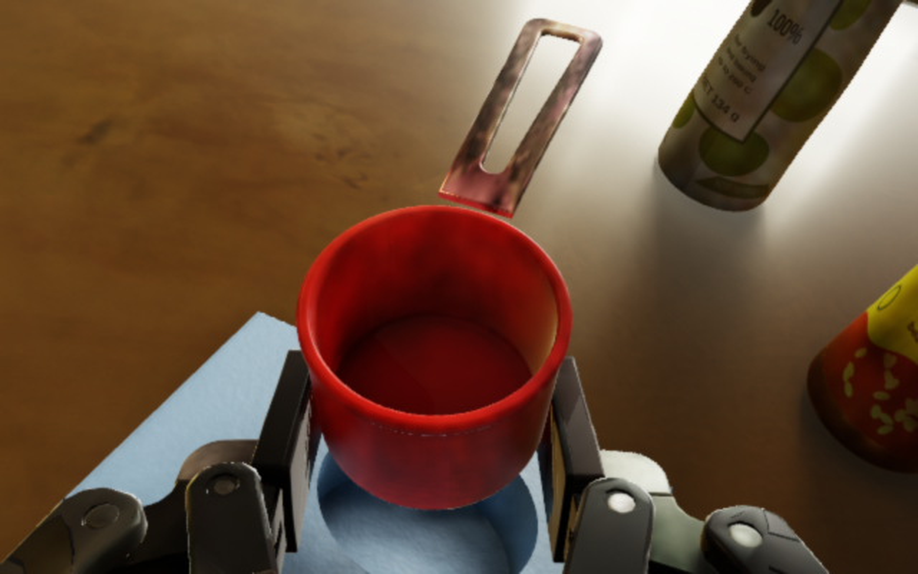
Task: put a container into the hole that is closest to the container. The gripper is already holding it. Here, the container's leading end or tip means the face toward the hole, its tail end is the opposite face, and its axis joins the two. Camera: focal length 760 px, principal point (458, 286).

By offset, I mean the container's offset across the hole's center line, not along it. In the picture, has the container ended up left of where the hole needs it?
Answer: Yes
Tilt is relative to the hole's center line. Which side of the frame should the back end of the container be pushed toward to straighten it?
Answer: Right
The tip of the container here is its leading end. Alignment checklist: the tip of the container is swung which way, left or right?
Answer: right
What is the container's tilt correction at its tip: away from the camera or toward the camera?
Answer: The tip needs 23° toward the camera.
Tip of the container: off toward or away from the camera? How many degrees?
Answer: Away, 23°
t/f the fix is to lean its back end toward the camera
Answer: false
